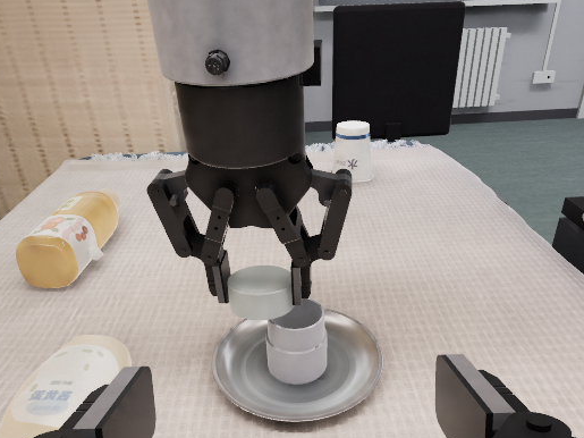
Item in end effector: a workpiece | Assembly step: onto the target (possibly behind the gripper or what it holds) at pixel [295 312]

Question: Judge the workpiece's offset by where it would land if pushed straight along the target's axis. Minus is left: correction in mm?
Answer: 26 mm
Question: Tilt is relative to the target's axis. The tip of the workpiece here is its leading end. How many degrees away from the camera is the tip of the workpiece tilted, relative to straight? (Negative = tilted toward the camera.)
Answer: -6.3°
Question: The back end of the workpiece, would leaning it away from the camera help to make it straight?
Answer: No
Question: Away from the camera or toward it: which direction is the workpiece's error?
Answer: Away from the camera.
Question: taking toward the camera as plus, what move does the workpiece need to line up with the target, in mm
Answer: +9 mm
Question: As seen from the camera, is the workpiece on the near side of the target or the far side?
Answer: far
